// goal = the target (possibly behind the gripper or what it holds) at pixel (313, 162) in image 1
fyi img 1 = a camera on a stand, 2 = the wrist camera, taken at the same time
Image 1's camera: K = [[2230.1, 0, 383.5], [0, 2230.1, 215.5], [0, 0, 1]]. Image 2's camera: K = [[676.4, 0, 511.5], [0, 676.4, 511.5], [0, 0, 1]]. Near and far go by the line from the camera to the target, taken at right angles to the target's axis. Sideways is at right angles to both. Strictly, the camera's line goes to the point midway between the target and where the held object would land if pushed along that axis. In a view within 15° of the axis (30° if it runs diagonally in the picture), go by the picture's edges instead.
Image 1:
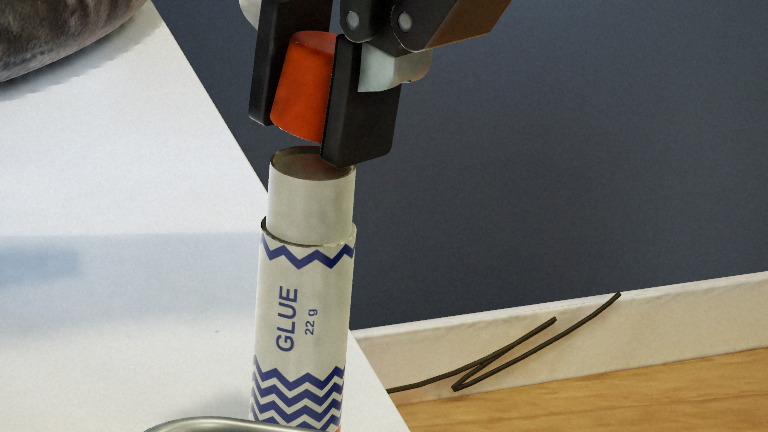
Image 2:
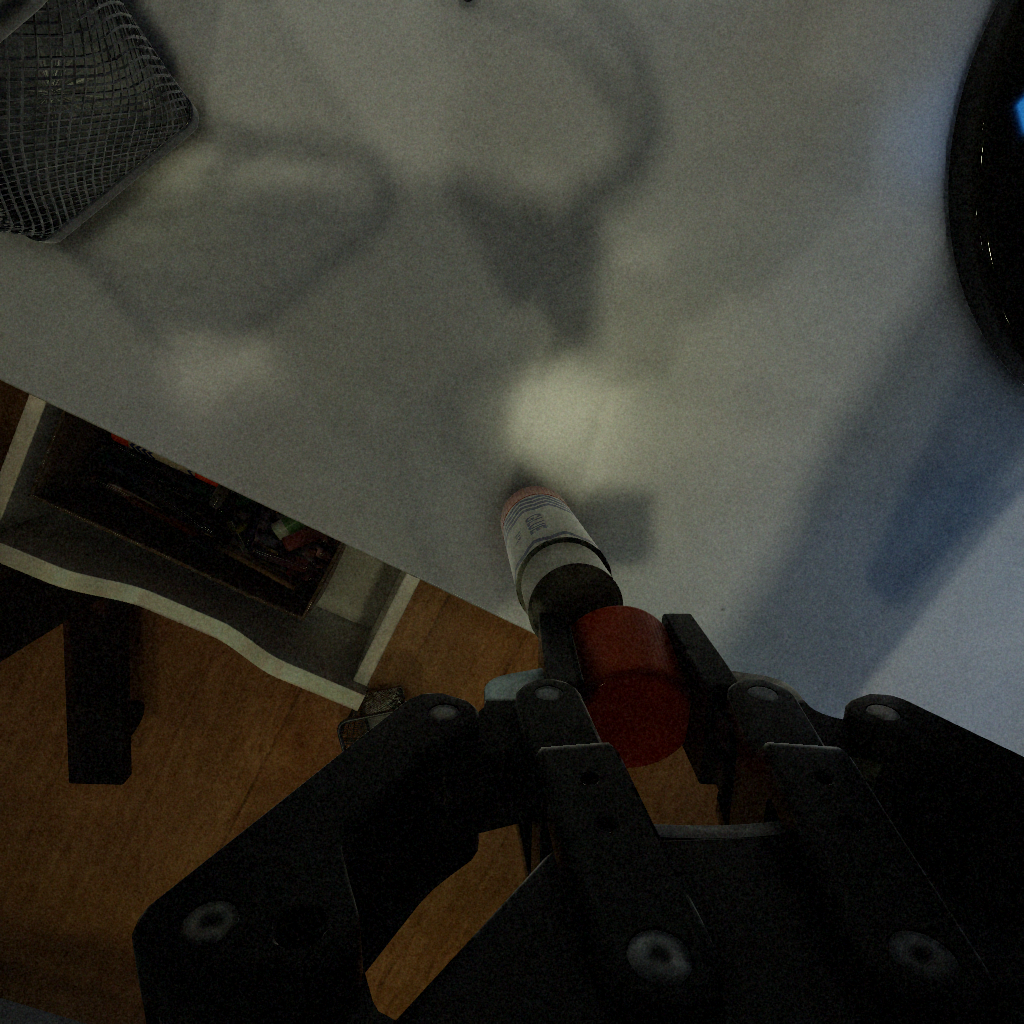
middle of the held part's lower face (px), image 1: (317, 128)
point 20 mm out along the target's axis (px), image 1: (318, 95)
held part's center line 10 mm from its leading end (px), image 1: (325, 95)
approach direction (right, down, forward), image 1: [-0.08, 0.90, 0.42]
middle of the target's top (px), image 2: (575, 609)
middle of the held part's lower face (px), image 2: (615, 652)
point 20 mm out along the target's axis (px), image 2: (591, 642)
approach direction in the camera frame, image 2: [-0.07, -0.21, 0.97]
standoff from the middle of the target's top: 5 mm
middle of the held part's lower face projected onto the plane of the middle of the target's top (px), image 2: (611, 645)
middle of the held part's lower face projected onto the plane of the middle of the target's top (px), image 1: (316, 143)

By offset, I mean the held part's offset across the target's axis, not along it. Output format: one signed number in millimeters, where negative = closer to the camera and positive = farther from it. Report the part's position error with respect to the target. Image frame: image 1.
13

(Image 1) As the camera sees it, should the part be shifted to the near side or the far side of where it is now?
the near side

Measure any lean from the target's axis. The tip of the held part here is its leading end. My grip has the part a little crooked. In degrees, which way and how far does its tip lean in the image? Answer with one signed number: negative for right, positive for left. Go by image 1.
10°

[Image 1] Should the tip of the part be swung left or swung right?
It should be swung right.

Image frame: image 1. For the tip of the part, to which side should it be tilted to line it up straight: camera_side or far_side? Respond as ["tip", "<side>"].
["tip", "far_side"]

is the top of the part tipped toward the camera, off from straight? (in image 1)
no
